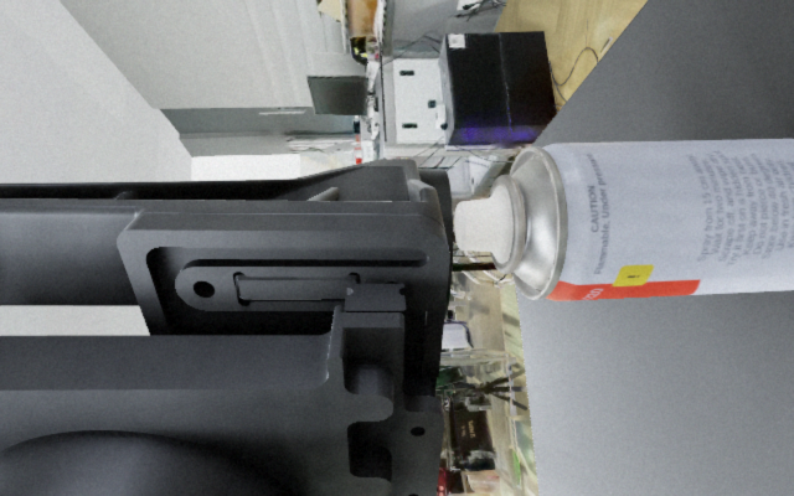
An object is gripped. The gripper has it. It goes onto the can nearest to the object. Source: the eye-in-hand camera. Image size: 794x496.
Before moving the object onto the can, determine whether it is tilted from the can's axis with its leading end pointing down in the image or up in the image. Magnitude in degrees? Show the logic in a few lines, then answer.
Leading end at (442, 245)
10 mm back along its center line: (413, 245)
If it were straight, that would be at (413, 246)
The difference has a component of 1.4 px up in the image
At about 2.9 px/mm, that's 1.4 / 2.9 = 0.5 mm
Its rear end leans asin(0.5 / 10) = 3° that way, so its leading end points down in the image
=> down, 3°
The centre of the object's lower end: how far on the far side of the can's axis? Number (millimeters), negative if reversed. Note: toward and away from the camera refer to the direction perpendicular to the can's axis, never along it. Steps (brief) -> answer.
Leading end at (442, 245), can at (458, 226)
Gap along the axis ≈ 4.3 mm
Pushed straight on, it lands at (454, 245)
Its miss has a component of 4.6 px farther from the camera
Scale that way ≈ 0.61 px/mm
Offset = 4.6 / 0.61 = 7.5 mm
=> 7.5
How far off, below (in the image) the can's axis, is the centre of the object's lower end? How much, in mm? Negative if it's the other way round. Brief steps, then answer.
Leading end at (442, 245), can at (458, 226)
Gap along the axis ≈ 4.3 mm
Pushed straight on, it lands at (454, 245)
Its miss has a component of 18.5 px down in the image
Scale that way ≈ 2.95 px/mm
Offset = 18.5 / 2.95 = 6.3 mm
=> 6.3
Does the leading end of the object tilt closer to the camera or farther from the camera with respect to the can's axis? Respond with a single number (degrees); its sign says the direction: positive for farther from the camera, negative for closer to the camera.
-3
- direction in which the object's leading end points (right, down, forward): [1.00, 0.01, 0.02]
